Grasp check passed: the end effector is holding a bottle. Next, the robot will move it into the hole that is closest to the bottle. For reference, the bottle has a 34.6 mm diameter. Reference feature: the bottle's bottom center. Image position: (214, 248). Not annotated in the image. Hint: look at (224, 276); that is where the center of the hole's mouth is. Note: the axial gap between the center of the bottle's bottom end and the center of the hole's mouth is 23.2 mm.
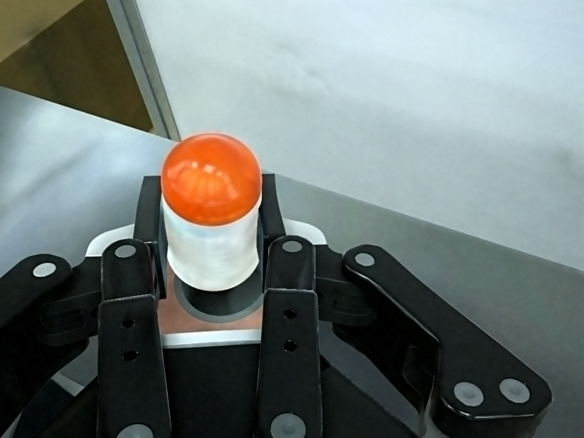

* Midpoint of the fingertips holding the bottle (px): (213, 199)
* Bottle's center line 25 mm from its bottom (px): (213, 216)
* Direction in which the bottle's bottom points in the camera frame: [-0.11, 0.48, 0.87]
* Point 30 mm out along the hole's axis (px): (211, 234)
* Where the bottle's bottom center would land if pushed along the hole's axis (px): (224, 280)
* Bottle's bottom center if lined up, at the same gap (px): (214, 244)
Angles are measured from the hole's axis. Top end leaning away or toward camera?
toward
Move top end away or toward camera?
away
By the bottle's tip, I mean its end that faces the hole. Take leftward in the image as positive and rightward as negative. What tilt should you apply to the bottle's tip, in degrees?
-6°
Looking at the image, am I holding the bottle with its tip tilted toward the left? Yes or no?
Yes
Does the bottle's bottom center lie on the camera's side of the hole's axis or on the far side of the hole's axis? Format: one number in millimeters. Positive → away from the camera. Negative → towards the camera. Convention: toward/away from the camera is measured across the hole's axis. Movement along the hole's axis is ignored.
-1.8
